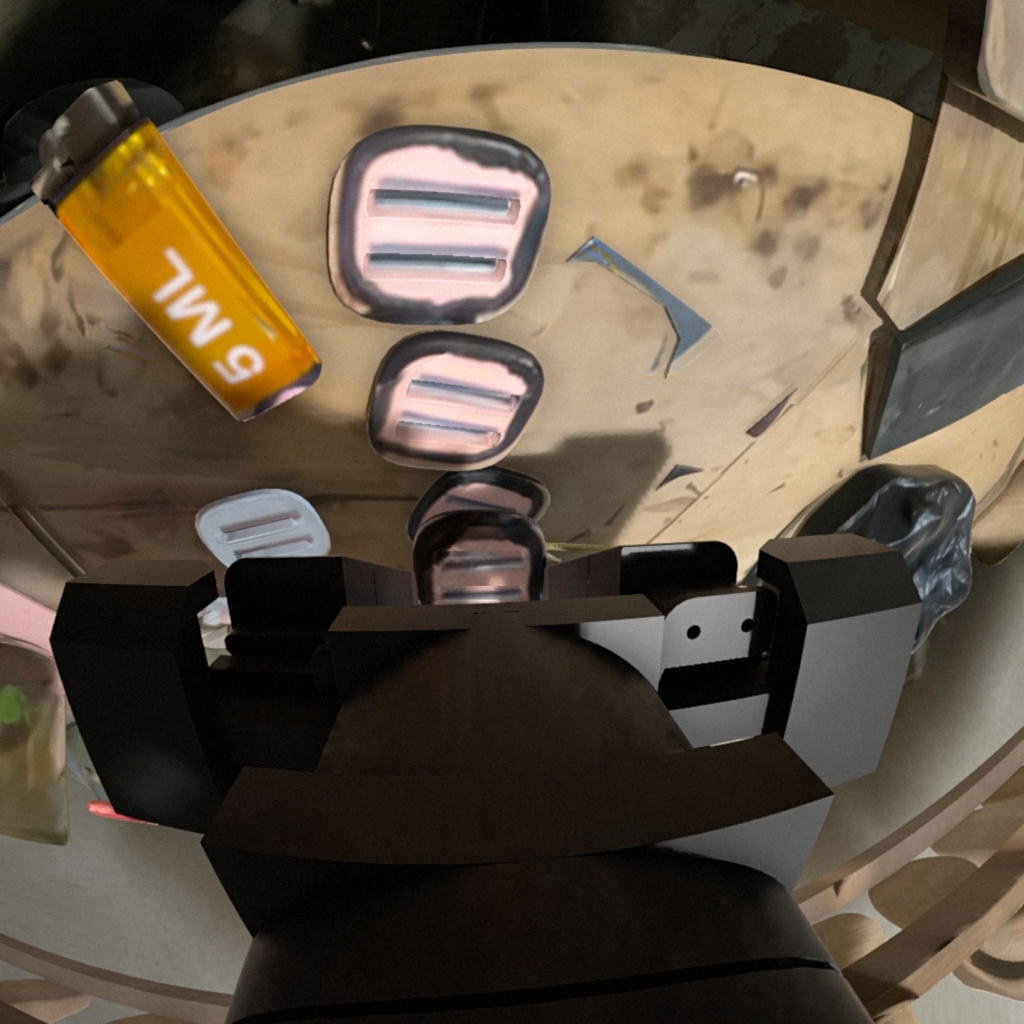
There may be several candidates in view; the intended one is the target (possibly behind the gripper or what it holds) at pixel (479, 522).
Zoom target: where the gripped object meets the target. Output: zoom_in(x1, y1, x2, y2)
zoom_in(370, 450, 600, 680)
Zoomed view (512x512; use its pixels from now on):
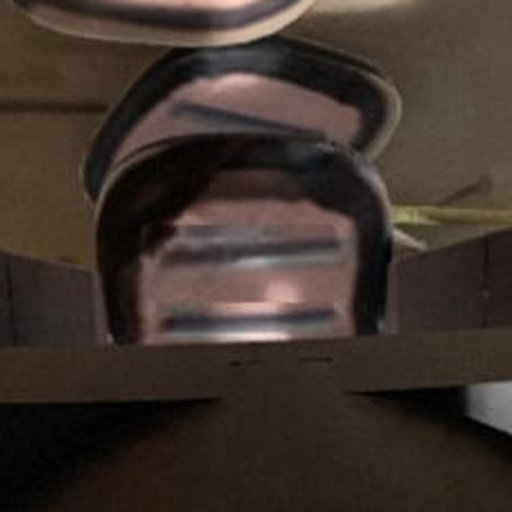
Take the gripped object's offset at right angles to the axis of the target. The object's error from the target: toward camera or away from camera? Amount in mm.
Away from camera, 8 mm.
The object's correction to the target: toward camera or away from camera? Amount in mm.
Toward camera, 8 mm.
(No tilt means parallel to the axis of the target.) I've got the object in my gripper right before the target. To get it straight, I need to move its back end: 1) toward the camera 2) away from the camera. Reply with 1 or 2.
2
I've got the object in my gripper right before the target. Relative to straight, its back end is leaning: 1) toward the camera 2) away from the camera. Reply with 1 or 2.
1
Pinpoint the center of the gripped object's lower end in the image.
[244, 255]
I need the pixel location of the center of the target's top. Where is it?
[243, 161]
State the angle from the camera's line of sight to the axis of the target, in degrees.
56°
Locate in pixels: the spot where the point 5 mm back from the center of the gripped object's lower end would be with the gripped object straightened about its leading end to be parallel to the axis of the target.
[250, 283]
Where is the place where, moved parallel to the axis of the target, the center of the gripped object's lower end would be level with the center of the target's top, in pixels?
[230, 195]
